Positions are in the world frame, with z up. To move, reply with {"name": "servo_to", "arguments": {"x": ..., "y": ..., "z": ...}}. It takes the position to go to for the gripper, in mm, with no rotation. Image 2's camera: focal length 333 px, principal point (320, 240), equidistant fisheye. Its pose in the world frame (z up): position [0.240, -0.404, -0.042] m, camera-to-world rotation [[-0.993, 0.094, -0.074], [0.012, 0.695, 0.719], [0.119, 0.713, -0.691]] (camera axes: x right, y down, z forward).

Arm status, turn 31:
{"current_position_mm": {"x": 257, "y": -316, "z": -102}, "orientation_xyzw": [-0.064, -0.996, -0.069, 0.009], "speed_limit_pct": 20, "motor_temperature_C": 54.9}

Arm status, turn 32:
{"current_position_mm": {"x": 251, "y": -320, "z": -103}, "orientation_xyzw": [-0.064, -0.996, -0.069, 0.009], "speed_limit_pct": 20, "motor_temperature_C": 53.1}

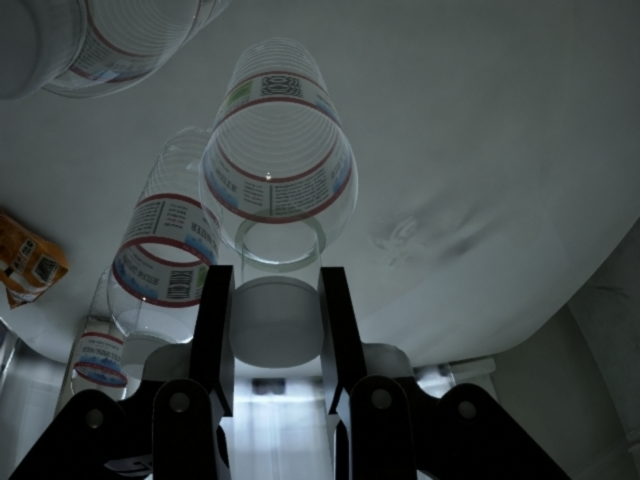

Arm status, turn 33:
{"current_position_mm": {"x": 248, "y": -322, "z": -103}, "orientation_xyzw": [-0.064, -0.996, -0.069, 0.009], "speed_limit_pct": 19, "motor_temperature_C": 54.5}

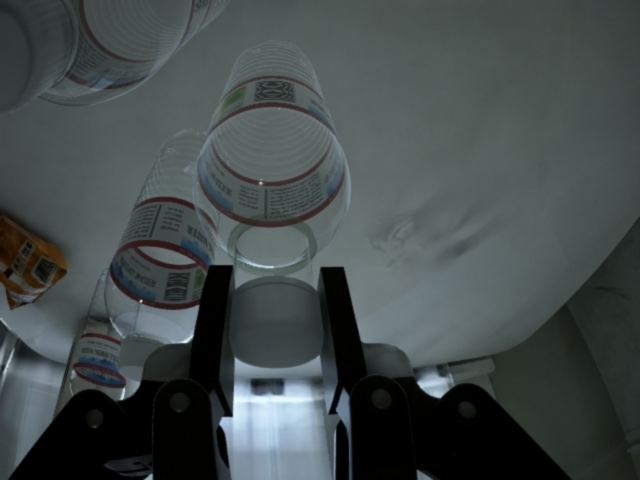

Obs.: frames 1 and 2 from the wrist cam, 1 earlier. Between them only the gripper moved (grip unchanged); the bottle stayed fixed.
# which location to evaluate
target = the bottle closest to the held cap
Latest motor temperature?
54.5 C
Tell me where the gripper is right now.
{"x": 248, "y": -322, "z": -103}
